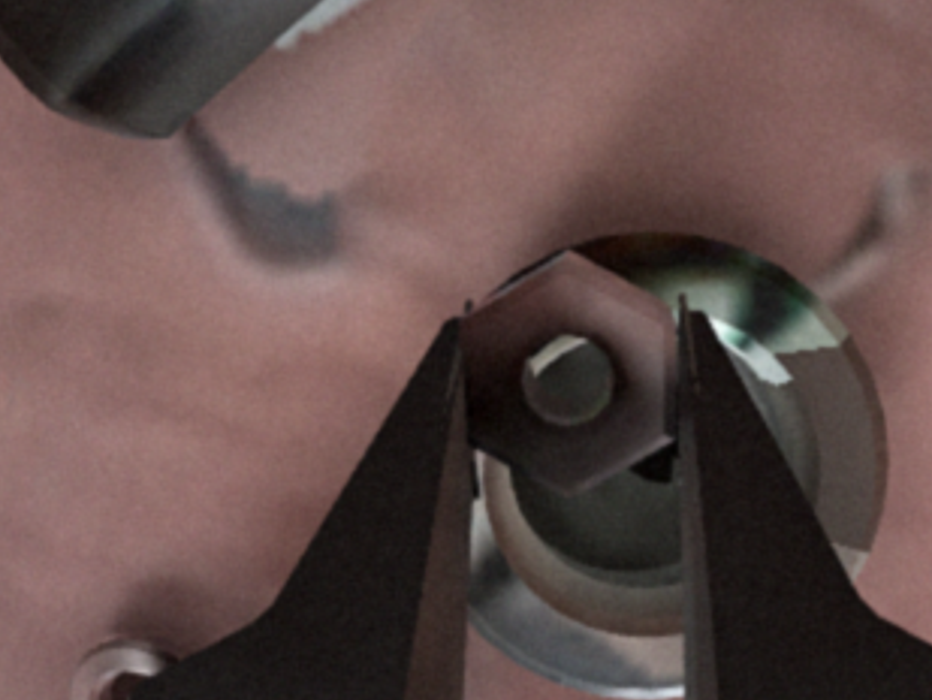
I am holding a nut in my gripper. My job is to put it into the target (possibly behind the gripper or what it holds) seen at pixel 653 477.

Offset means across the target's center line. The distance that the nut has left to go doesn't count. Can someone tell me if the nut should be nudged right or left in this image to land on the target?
It should be nudged right.
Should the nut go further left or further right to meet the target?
right
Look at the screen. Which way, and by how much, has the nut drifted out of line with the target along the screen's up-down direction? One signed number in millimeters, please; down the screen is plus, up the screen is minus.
-9.4 mm
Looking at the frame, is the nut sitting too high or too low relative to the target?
Too high
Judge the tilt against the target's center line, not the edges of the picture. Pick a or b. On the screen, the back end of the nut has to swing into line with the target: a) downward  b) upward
b
